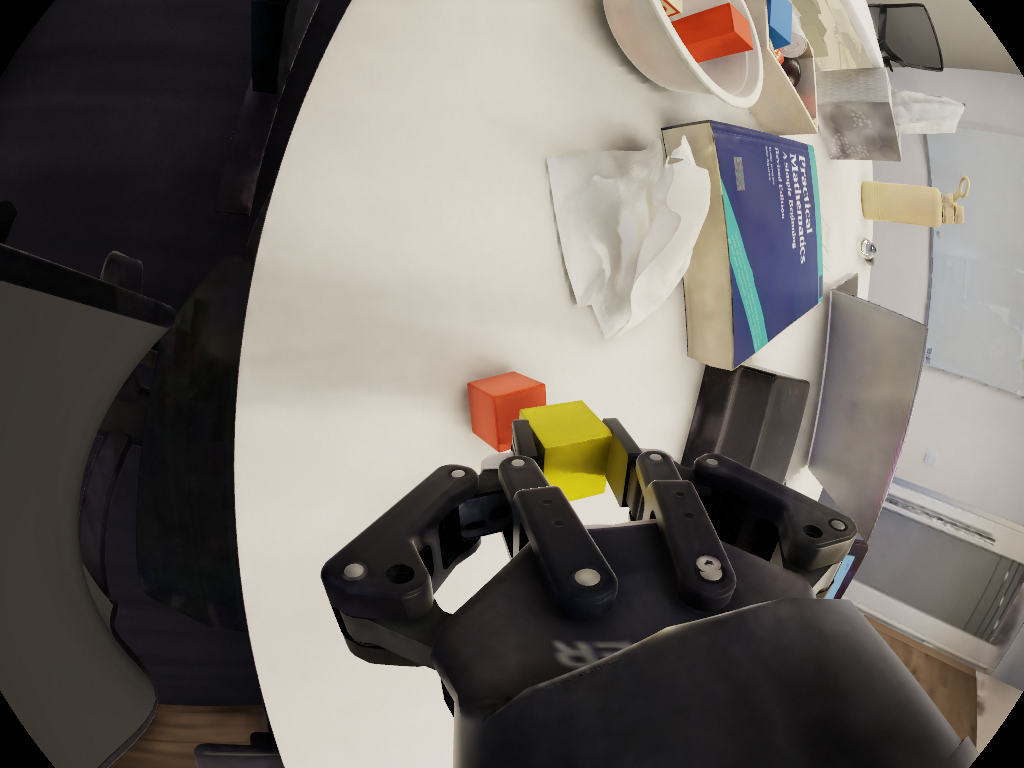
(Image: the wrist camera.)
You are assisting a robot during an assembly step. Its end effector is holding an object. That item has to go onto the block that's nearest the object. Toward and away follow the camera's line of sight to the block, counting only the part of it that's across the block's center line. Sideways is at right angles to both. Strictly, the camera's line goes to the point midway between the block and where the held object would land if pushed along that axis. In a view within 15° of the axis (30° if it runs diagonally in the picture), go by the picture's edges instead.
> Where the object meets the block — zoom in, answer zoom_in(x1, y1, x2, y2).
zoom_in(430, 300, 630, 500)
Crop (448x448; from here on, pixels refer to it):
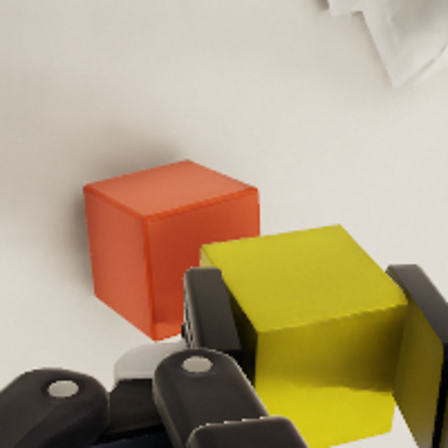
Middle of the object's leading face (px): [268, 298]
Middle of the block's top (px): [208, 265]
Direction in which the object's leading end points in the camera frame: [-0.29, -0.43, 0.86]
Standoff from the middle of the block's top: 2.1 cm
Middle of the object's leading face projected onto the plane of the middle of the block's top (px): [209, 266]
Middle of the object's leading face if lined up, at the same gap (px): [267, 298]
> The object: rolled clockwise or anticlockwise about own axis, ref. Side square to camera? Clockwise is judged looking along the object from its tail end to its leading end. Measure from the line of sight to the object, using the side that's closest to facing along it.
Clockwise
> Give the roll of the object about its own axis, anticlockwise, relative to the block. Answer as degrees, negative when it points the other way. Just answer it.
0
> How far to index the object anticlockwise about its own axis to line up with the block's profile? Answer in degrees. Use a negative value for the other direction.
0
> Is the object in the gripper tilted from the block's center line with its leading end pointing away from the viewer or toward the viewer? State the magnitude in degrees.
6° away
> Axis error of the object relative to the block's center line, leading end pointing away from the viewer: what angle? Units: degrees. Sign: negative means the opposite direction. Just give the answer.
6
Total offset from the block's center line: 0.0 cm
